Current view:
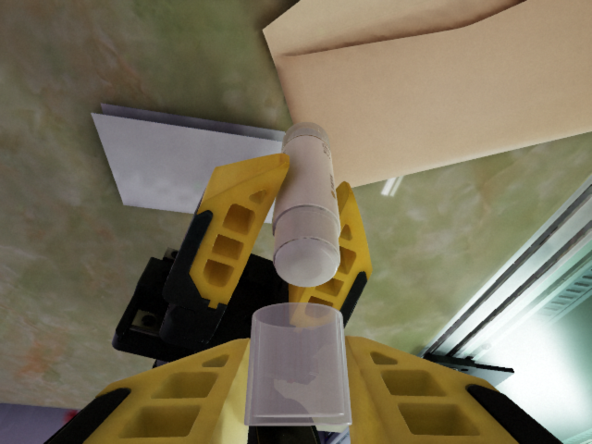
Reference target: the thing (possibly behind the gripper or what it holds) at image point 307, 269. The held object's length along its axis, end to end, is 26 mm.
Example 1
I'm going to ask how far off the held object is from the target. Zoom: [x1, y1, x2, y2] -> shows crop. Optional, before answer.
[150, 184, 410, 444]
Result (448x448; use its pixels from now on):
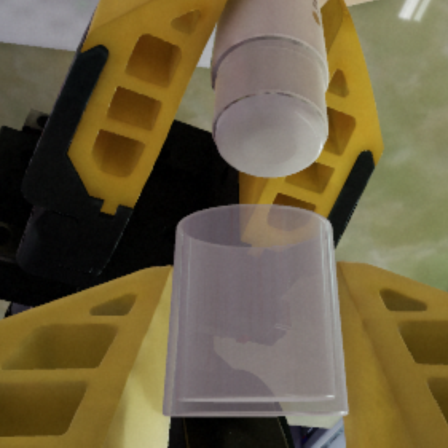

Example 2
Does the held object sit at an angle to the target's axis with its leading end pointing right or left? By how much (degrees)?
0 degrees

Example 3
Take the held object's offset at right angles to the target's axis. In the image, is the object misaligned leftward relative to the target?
Yes

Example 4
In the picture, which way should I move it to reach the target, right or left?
right

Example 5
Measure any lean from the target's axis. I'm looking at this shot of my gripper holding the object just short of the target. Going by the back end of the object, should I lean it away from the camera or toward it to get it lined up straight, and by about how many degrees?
Toward the camera, 18°

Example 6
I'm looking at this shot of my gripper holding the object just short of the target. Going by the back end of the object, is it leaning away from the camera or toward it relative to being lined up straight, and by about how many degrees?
Away from the camera, 18°

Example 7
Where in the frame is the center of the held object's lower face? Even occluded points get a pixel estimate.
[254, 228]

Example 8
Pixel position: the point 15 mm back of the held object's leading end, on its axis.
[254, 328]

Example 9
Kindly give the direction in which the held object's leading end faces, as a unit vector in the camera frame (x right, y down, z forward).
[0.00, -0.84, 0.54]

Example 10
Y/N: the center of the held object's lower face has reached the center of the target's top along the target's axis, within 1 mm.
no

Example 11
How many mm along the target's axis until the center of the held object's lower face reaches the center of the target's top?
16.9 mm

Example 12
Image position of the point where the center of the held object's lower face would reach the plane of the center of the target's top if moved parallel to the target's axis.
[254, 150]

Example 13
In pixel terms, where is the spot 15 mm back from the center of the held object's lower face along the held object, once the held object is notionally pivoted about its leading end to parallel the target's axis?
[254, 318]

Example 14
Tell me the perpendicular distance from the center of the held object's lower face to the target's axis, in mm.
3.2
